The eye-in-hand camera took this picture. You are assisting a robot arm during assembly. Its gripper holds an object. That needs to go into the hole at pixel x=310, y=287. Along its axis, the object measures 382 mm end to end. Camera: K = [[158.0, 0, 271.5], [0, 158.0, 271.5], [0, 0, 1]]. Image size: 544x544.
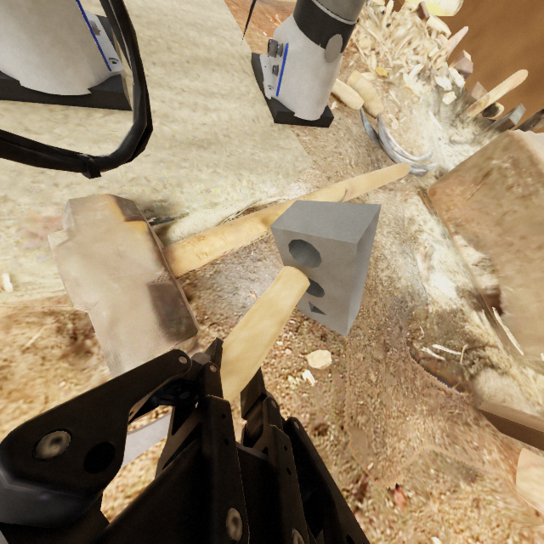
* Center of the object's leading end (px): [296, 275]
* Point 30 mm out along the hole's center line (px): [296, 307]
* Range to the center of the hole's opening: 18.8 cm
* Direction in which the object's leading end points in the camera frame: [0.58, -0.75, 0.32]
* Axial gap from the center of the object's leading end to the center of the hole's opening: 10 mm
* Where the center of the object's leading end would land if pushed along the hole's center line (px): [301, 268]
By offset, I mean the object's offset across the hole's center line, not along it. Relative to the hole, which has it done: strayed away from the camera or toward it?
toward
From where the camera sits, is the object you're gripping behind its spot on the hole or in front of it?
In front
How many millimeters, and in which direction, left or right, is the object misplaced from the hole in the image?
19 mm, left
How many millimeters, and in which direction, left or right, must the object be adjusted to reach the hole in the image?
19 mm, right
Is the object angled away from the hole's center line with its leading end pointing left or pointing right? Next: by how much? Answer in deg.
2° left
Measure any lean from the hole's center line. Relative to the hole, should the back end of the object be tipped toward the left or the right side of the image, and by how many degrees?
Toward the left side, 2 degrees
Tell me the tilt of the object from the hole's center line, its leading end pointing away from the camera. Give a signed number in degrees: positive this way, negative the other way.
-4
